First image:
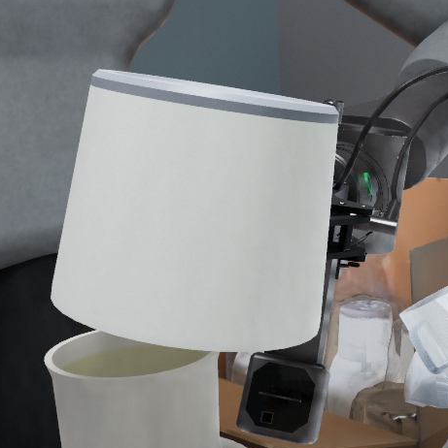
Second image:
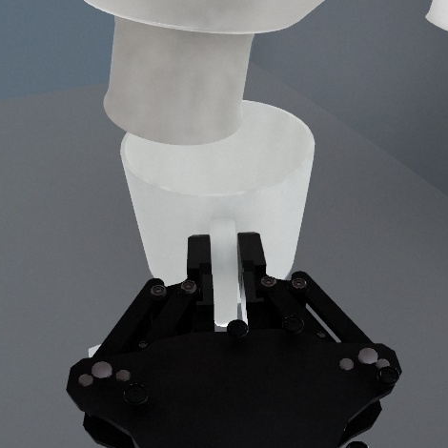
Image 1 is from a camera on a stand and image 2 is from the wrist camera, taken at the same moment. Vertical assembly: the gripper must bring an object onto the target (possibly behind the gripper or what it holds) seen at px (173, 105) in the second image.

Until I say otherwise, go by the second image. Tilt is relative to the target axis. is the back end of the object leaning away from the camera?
no

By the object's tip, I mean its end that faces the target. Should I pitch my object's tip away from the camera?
No.

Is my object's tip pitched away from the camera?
Yes.

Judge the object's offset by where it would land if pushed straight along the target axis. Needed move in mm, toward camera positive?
5 mm

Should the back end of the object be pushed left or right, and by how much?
Left, 11°

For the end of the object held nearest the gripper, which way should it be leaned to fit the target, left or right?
left

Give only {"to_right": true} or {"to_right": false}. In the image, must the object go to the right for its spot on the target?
{"to_right": false}

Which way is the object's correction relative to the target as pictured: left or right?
Left

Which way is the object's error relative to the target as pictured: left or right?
Right
